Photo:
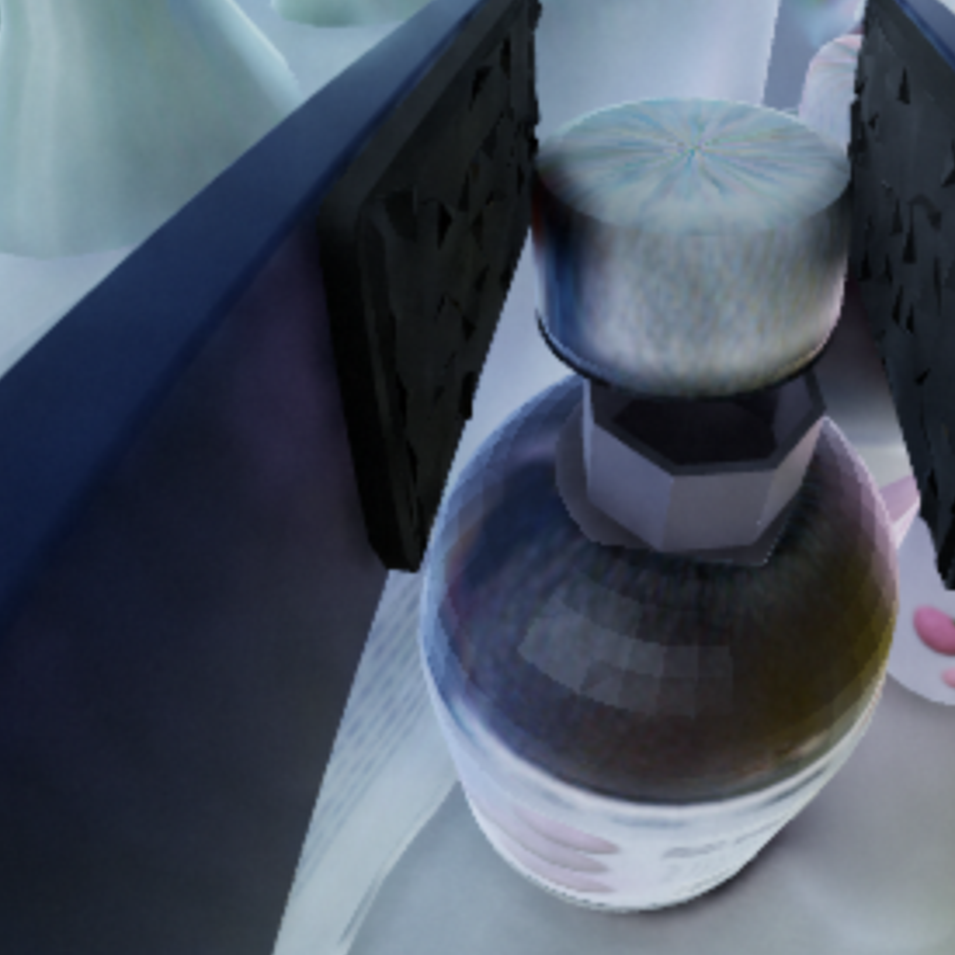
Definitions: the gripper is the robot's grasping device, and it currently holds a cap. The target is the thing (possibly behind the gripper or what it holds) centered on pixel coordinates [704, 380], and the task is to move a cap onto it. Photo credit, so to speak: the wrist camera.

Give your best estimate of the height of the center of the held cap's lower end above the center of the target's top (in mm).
6.4 mm

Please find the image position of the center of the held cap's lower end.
[687, 305]

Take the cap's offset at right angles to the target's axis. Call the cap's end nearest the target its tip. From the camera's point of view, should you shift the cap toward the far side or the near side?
The near side

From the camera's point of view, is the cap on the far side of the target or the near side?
The far side

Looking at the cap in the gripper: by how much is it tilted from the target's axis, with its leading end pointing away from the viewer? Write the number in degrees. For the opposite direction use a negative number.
-8

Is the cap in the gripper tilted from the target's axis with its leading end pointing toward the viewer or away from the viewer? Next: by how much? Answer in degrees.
Toward, 8 degrees

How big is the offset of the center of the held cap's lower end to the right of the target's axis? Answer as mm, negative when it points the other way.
-3.2

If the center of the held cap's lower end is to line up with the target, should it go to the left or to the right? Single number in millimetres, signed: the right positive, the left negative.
3.2

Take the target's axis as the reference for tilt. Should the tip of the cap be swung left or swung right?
It should be swung left.

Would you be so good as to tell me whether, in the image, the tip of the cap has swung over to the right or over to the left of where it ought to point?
It has swung 6° over to the right.

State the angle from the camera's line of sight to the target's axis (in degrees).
42 degrees

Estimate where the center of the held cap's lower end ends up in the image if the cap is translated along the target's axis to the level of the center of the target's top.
[681, 346]
